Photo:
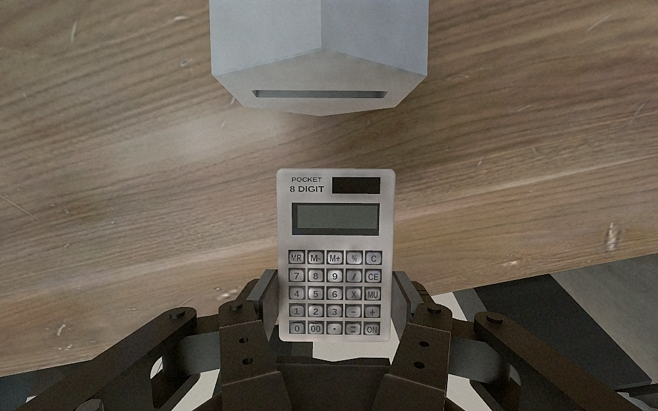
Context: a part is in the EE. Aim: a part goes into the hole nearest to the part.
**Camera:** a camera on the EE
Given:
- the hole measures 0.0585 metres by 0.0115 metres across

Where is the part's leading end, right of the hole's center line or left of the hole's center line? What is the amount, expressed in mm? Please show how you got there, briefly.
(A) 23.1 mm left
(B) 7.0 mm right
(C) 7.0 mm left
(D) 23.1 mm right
Leading end at (335, 168), hole at (320, 94)
Gap along the axis ≈ 32.4 mm
Pushed straight in, it lands at (335, 97)
Its miss has a component of 15.4 px right
Scale that way ≈ 2.21 px/mm
Offset = 15.4 / 2.21 = 7.0 mm
Answer: B
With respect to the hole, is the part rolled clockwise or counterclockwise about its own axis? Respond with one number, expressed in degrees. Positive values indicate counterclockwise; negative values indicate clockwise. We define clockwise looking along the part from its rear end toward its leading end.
+3
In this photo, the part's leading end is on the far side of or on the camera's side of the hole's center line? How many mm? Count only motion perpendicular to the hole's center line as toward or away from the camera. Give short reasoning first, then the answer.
Leading end at (335, 168), hole at (320, 94)
Gap along the axis ≈ 32.4 mm
Pushed straight in, it lands at (335, 97)
Its miss has a component of 3.5 px away from the camera
Scale that way ≈ 0.62 px/mm
Offset = 3.5 / 0.62 = 5.6 mm
Answer: far side, 5.6 mm
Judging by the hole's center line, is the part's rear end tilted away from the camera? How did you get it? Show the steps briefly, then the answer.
If it were straight, the part would be seen about 88° from end-on
It's seen about 90° from end-on
Its rear end leans 90 - 88 = 2° away from the camera, so its leading end points towards the camera
Answer: yes
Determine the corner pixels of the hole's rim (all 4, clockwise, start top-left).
(250, 90), (388, 90), (383, 98), (256, 97)
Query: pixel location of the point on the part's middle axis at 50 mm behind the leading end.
(335, 271)
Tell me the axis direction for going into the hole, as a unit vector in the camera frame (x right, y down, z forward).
[0.00, -1.00, -0.08]
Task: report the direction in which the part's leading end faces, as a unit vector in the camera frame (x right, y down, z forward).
[0.00, -0.99, -0.12]
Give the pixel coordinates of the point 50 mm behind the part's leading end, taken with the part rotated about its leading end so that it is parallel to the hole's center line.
(335, 272)
